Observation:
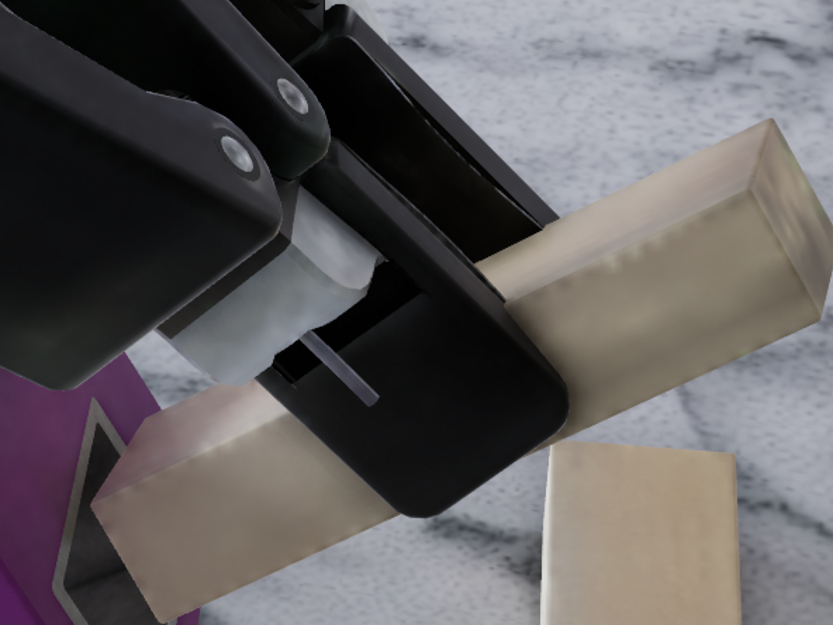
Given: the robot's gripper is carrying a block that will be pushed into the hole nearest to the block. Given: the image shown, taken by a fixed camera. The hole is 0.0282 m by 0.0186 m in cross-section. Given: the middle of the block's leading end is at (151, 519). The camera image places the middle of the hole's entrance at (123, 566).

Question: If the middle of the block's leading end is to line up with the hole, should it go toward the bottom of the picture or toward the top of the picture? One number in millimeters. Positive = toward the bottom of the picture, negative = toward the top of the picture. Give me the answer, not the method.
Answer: 3.5

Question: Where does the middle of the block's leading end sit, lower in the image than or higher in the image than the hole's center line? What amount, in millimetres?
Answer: 3.5 mm higher

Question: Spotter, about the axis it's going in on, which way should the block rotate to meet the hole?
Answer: Counterclockwise

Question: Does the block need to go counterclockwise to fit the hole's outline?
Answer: Yes

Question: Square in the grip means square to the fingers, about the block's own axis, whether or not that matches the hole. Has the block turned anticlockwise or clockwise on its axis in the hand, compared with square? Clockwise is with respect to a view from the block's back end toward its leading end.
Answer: clockwise
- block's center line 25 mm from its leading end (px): (357, 422)
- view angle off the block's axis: 68 degrees
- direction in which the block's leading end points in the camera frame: [-0.84, 0.43, 0.33]
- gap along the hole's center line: 5.2 mm
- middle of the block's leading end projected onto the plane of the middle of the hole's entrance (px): (107, 536)
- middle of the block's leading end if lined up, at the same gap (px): (167, 550)
